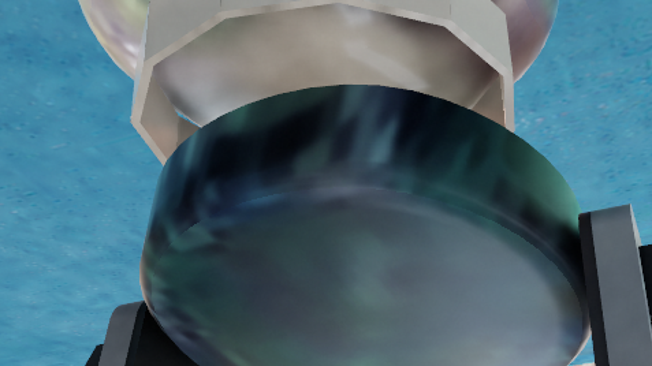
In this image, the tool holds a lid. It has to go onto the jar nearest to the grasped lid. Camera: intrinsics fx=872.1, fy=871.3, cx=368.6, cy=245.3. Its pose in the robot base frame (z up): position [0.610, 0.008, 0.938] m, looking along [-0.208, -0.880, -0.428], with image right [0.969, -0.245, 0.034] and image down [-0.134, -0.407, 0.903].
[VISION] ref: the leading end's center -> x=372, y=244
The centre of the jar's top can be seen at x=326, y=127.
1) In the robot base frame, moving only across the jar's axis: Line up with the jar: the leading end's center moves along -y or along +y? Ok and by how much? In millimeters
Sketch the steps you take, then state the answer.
Move right ≈ -6.6 mm, along [0.97, -0.25, 0.00]
Move to the far side ≈ -3.0 mm, along [-0.25, -0.97, 0.00]
y: -6.6 × -0.25 + -3.0 × -0.97 = 4.6 mm
So: +y, 4.6 mm
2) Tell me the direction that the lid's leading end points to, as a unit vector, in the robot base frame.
[0.03, -0.19, -0.98]
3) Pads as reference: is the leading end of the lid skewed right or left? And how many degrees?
0 deg
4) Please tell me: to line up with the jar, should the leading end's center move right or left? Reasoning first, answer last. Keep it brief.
Leading end at x=372, y=244, jar at x=326, y=127
Gap along the axis ≈ 19.6 mm
Pushed straight on, it lands at x=368, y=136
Its miss has a component of 40.9 px right
Scale that way ≈ 6.15 px/mm
Offset = 40.9 / 6.15 = 6.7 mm
So: Left
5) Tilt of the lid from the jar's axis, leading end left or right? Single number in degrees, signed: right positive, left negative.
4
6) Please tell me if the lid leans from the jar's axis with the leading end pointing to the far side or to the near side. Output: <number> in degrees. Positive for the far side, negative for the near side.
10
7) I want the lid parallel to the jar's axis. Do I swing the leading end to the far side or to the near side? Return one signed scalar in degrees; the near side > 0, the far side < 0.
10
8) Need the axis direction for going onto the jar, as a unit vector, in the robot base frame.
[0.00, 0.00, -1.00]
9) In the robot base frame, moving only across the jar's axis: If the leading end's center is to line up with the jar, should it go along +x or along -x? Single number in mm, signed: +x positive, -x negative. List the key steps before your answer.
Move right ≈ -6.6 mm, along [0.97, -0.25, 0.00]
Move to the far side ≈ -3.0 mm, along [-0.25, -0.97, 0.00]
x: -6.6 × 0.97 + -3.0 × -0.25 = -5.7 mm
So: -5.7
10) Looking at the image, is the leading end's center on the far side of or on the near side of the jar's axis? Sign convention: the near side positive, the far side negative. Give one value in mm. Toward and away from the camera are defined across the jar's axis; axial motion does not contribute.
-3.0
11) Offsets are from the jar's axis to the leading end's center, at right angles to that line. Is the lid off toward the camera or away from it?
away
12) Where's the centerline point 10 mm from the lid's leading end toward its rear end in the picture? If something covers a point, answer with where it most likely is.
x=369, y=298
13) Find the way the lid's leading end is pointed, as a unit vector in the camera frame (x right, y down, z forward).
[0.04, -0.81, 0.58]
